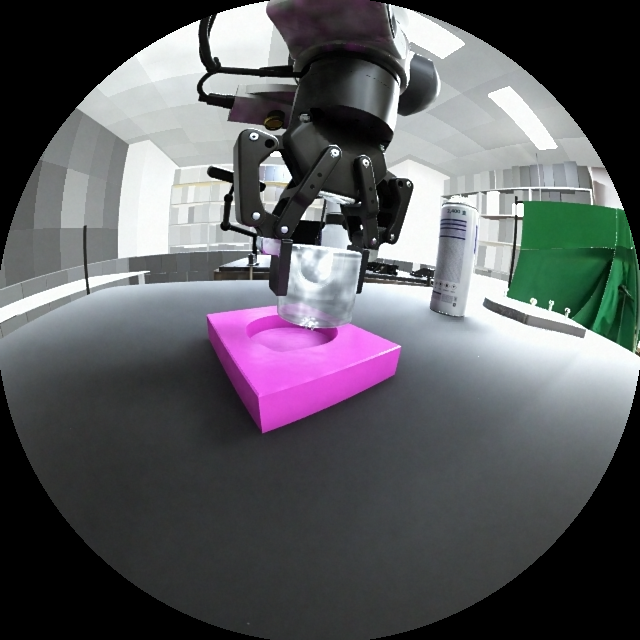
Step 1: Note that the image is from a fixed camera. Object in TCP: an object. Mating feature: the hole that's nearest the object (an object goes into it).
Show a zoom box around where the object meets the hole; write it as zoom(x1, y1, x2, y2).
zoom(180, 190, 380, 390)
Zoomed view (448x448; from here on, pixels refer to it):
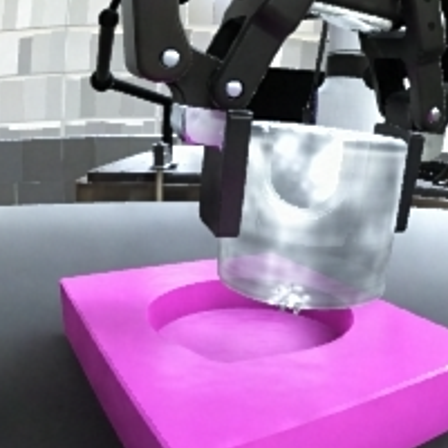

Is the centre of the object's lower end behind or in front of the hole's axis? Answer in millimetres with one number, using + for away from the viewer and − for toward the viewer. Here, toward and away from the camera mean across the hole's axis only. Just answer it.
28.0

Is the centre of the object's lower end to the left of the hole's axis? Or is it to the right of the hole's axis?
Right

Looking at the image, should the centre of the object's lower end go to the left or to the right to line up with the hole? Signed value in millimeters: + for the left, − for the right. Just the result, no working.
15.8

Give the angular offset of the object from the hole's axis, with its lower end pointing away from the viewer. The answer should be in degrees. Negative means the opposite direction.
3

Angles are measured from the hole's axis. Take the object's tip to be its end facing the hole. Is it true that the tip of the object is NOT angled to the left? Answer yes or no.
no

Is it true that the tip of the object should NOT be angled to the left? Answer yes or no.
yes

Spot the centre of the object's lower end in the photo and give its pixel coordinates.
x=299, y=277

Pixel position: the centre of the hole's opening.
x=247, y=312

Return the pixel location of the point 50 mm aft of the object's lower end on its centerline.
x=316, y=130

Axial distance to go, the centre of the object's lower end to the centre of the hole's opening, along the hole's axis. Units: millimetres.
2.9 mm

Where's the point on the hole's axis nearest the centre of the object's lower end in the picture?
x=248, y=302

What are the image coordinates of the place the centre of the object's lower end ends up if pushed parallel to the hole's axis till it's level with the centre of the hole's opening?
x=299, y=285
